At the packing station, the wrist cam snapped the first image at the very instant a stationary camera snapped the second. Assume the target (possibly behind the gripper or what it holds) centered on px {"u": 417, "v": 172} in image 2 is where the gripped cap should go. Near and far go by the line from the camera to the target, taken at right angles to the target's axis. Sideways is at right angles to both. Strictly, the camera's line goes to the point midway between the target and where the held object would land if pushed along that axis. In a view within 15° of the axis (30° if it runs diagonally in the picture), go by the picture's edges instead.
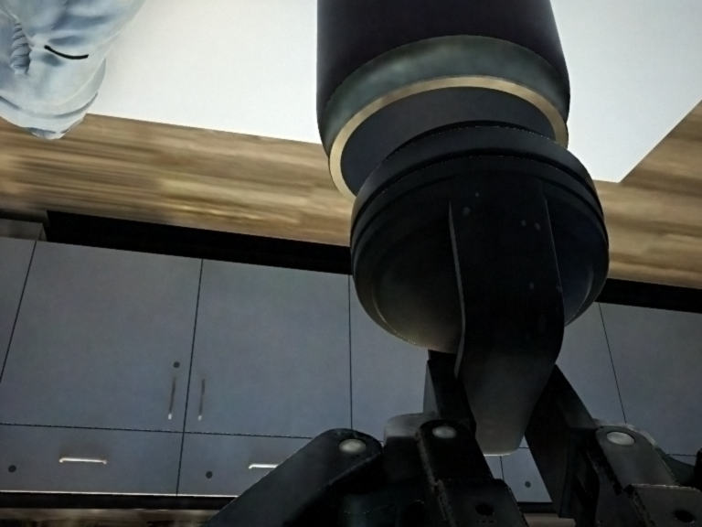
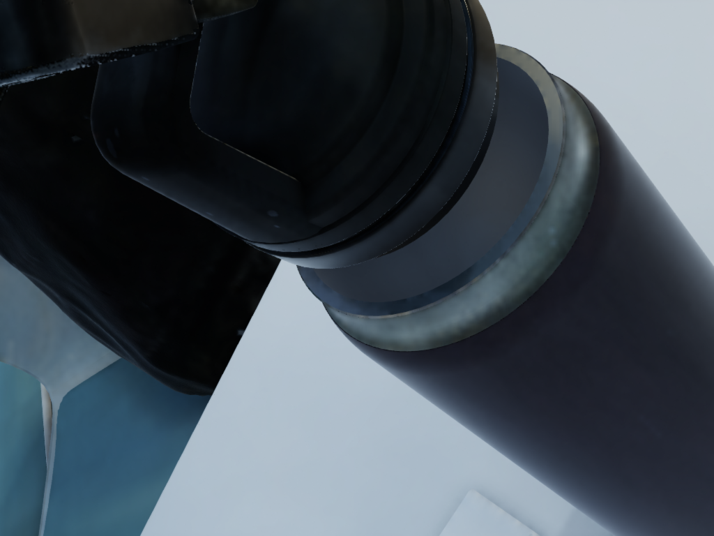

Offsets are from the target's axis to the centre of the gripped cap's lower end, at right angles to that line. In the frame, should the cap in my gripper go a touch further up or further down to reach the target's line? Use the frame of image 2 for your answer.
down
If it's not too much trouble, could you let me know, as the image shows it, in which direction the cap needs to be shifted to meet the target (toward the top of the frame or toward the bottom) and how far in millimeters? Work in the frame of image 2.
Toward the bottom of the frame, 0.6 mm
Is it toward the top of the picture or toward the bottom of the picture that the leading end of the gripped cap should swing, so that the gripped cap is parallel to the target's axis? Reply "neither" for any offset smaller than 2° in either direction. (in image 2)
Down
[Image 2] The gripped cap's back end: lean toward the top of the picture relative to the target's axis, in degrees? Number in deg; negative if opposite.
-8
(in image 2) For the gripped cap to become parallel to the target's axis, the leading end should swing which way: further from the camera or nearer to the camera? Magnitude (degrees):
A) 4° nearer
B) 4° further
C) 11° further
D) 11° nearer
D
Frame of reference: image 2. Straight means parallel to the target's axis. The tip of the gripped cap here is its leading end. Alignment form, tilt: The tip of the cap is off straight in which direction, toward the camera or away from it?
The tip is off straight by 11° away from the camera.
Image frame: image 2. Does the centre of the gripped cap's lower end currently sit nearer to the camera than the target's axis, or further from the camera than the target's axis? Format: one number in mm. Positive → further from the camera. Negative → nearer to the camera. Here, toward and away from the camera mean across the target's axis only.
9.8
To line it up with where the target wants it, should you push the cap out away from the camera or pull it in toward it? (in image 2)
Pull in
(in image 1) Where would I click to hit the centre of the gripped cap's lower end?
[468, 207]
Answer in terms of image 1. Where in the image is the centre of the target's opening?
[446, 163]
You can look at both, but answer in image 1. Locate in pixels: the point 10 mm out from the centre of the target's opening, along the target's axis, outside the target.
[449, 187]
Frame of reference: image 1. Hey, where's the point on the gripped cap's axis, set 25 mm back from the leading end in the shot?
[476, 264]
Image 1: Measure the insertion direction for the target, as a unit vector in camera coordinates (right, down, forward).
[-0.02, -0.88, 0.48]
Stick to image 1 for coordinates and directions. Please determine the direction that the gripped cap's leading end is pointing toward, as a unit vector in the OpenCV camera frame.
[0.04, -0.75, 0.66]
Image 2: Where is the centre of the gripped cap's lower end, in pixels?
[370, 122]
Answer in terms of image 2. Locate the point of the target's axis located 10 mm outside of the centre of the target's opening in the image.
[394, 150]
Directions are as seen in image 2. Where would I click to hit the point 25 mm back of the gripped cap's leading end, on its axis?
[307, 81]
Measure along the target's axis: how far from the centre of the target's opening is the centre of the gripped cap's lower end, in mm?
13.4 mm
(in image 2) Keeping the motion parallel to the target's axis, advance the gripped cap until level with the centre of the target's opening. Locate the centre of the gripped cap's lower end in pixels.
[400, 152]
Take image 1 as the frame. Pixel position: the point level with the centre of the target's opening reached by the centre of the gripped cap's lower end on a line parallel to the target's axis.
[464, 175]
